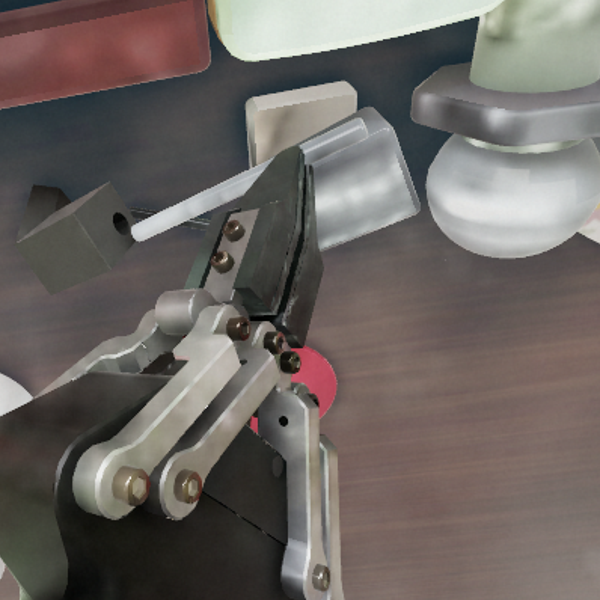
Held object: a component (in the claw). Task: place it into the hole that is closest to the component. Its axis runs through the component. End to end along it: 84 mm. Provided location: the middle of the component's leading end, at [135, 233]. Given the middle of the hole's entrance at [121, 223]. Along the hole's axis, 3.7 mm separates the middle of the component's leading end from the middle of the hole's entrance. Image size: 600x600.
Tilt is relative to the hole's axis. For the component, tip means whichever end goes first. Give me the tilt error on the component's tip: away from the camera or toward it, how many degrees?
Toward the camera, 3°
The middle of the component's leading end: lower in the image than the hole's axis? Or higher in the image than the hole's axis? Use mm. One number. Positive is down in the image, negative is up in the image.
5.7
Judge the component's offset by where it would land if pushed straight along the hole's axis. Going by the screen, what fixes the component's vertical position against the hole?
Bring it higher
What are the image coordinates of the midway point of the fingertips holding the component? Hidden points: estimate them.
[298, 147]
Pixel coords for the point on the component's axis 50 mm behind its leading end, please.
[257, 177]
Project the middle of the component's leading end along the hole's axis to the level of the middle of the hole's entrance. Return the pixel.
[128, 237]
